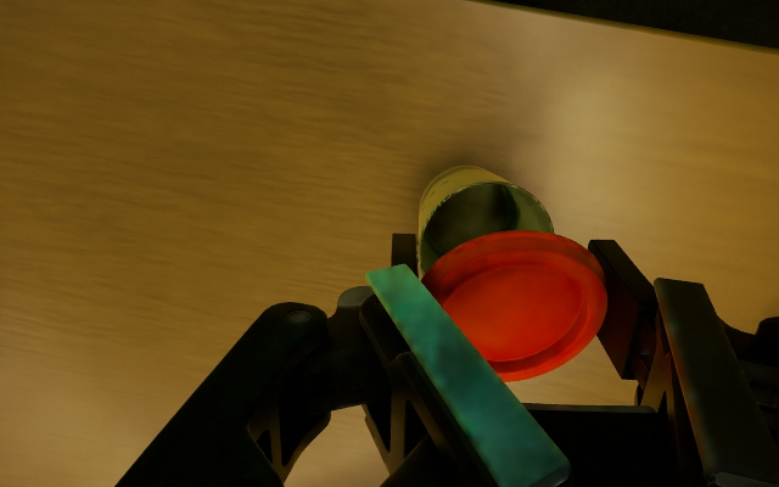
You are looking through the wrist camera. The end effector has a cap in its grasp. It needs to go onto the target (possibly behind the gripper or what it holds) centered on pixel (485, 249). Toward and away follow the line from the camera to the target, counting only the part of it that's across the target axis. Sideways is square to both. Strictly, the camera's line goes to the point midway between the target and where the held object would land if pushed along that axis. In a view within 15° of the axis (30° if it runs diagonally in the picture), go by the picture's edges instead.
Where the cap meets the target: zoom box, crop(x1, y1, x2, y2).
crop(330, 90, 690, 450)
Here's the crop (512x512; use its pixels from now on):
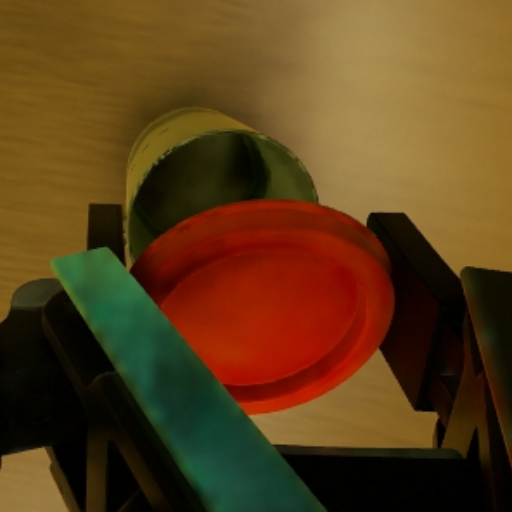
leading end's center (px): [251, 303]
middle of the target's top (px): [221, 226]
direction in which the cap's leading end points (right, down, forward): [-0.01, -0.61, 0.79]
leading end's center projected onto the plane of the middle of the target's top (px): [229, 247]
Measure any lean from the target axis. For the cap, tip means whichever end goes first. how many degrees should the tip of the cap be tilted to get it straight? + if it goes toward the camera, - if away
-21°
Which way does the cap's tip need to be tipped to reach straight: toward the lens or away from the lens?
Away from the lens, by 21°.
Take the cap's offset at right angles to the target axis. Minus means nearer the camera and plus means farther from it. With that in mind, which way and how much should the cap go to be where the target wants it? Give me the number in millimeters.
-5.4 mm
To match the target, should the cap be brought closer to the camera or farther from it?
Closer
